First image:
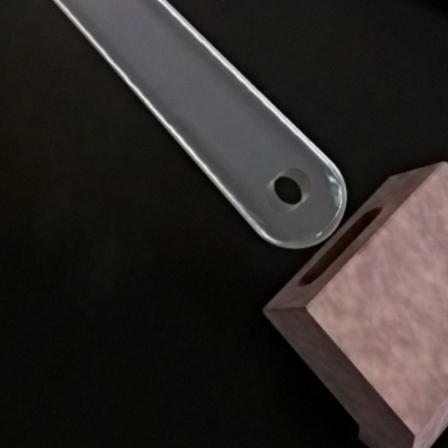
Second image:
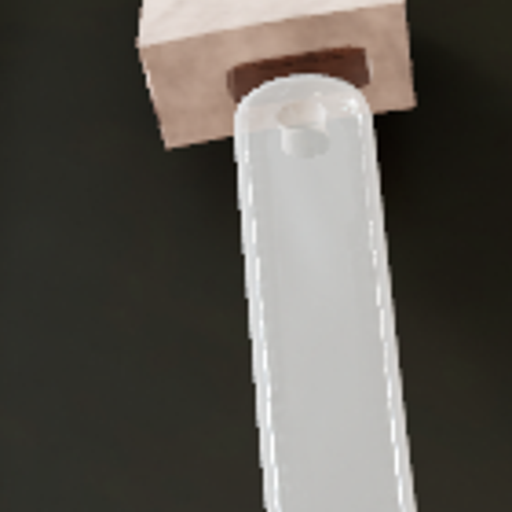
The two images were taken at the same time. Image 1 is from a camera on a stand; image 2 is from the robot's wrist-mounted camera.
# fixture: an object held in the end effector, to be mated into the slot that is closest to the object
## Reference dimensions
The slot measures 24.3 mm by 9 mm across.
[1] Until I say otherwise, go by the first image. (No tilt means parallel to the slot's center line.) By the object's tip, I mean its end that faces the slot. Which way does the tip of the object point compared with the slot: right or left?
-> Right
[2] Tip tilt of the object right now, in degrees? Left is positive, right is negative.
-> -3°
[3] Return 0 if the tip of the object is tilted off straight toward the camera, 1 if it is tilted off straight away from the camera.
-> 0
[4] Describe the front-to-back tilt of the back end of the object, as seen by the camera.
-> Leaning away from the camera
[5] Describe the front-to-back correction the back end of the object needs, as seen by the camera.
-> Leaning toward the camera
